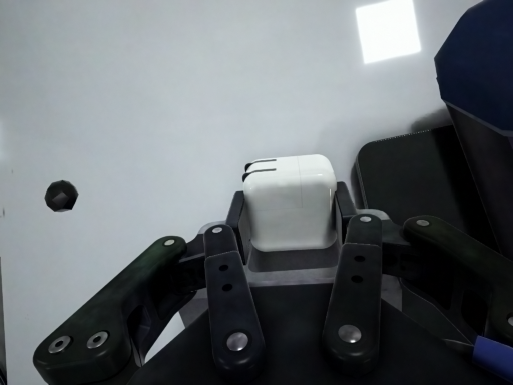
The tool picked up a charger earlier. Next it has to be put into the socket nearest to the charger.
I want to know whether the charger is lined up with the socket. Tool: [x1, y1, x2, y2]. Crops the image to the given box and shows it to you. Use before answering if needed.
[200, 130, 390, 320]
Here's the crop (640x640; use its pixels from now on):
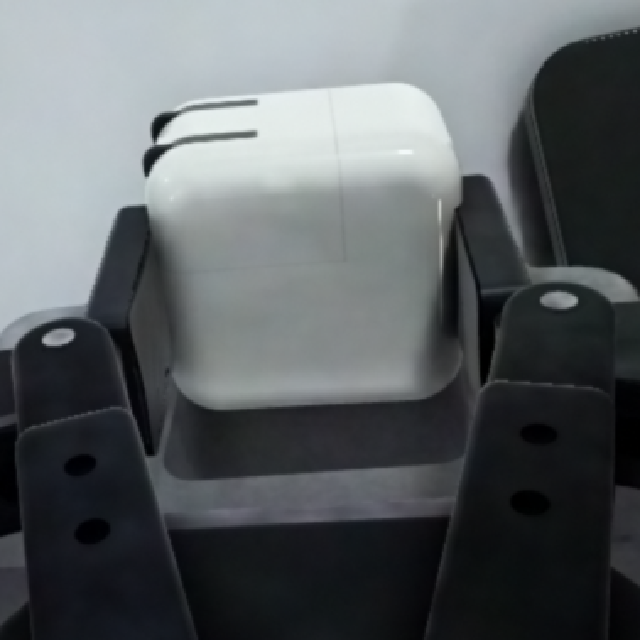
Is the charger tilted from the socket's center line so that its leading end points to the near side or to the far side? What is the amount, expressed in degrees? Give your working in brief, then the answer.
Leading end at [315, 365]
30 mm back along its center line: [302, 205]
If it were straight, that would be at [288, 206]
The difference has a component of 1.8 px to the near side
At about 2.81 px/mm, that's 1.8 / 2.81 = 0.6 mm
Its rear end leans asin(0.6 / 30) = 1° that way, so its leading end points to the far side
=> Far side, 1 degree
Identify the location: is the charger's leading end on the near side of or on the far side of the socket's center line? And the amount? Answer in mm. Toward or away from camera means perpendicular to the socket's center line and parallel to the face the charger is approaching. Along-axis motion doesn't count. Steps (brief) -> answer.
Leading end at [315, 365], socket at [315, 408]
Gap along the axis ≈ 1.8 mm
Pushed straight in, it lands at [316, 374]
Its miss has a component of 33.1 px to the far side
Scale that way ≈ 3.62 px/mm
Offset = 33.1 / 3.62 = 9.1 mm
=> Far side, 9.1 mm
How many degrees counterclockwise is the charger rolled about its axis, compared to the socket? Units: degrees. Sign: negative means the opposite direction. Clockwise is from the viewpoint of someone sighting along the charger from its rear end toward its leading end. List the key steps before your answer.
Across its leading end, its midline runs from [199, 372] to [433, 358]
Matched to the socket, that would run from [200, 368] to [434, 362]
So it's rolled about 3° counterclockwise
=> 3
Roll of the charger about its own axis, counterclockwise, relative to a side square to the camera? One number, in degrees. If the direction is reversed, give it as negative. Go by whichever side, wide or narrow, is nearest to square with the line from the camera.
0
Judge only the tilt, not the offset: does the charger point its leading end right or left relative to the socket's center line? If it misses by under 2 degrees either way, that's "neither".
Left
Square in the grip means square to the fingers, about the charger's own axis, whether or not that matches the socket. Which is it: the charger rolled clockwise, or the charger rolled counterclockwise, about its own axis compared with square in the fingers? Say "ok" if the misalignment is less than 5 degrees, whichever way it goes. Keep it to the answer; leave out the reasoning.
ok
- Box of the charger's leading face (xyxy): [195, 317, 444, 419]
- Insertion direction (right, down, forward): [0.19, 0.89, 0.42]
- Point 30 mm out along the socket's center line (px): [287, 244]
